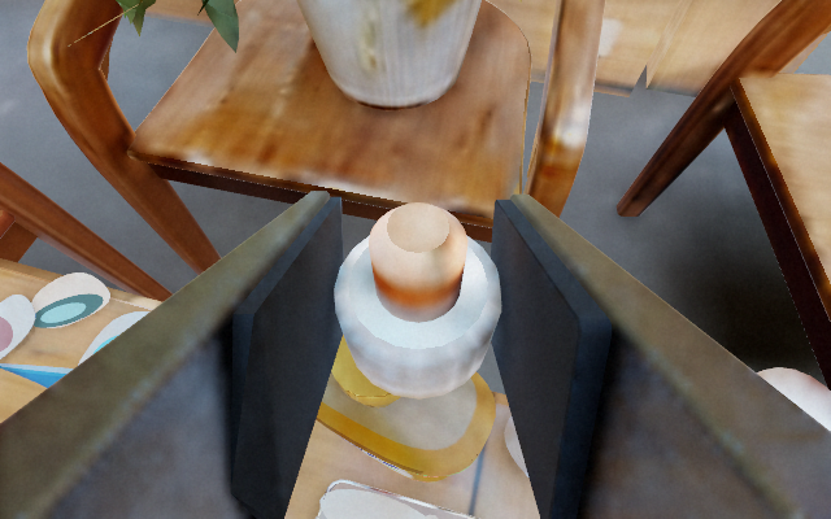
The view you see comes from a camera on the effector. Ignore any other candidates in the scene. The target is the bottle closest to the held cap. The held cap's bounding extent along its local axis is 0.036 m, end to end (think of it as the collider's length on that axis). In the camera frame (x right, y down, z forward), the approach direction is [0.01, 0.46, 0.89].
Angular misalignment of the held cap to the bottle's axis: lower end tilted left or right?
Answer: Left
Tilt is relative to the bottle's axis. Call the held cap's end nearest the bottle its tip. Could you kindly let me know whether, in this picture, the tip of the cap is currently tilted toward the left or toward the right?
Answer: The tip is tilted toward the left.
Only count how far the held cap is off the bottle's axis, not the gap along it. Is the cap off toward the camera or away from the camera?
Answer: toward the camera
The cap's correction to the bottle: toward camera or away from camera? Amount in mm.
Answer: Away from camera, 6.1 mm.
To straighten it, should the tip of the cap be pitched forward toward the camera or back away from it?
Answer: The tip should be pitched back away from the camera.
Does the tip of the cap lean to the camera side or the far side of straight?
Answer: It leans to the camera side, by 5°.
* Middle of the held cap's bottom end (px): (418, 326)
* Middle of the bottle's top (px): (372, 351)
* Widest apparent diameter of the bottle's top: 89 px
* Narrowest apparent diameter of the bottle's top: 84 px
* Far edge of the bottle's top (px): (364, 310)
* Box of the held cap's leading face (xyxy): [347, 265, 490, 398]
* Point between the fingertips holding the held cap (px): (418, 262)
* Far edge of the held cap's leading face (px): (403, 266)
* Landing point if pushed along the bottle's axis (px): (419, 363)
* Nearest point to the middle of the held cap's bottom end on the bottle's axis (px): (358, 312)
